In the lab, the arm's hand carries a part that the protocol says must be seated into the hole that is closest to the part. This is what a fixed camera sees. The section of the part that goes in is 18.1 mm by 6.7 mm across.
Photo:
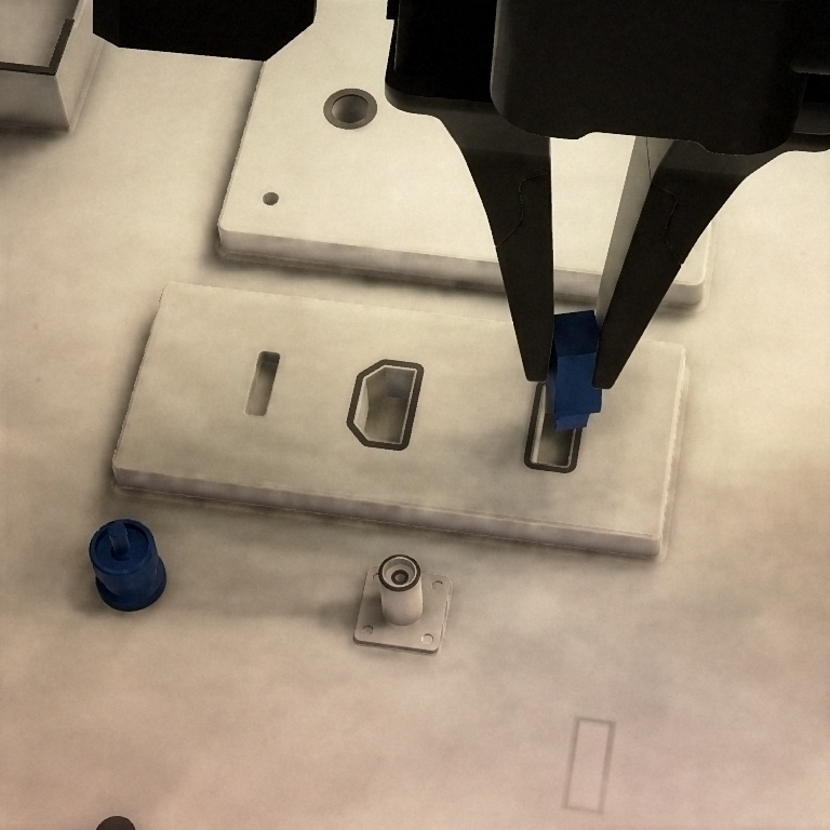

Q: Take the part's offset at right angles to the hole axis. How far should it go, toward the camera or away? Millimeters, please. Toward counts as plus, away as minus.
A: +2.3 mm

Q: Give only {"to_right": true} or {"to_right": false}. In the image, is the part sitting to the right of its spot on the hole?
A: {"to_right": true}

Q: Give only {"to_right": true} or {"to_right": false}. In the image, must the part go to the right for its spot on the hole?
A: {"to_right": false}

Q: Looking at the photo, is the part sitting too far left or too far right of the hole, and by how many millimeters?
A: Too far right, 1.1 mm

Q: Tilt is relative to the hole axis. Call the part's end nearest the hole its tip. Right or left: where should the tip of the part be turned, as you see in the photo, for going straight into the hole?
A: right

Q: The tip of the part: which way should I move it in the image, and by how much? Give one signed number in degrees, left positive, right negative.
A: -5°

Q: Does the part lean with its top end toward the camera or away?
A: toward

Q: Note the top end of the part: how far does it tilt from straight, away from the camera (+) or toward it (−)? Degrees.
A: -7°

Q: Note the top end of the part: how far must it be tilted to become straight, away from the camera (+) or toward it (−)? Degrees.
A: 7°

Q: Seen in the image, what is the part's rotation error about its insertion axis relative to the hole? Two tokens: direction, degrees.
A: anticlockwise 19

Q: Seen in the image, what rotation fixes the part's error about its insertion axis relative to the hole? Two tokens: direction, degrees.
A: clockwise 19
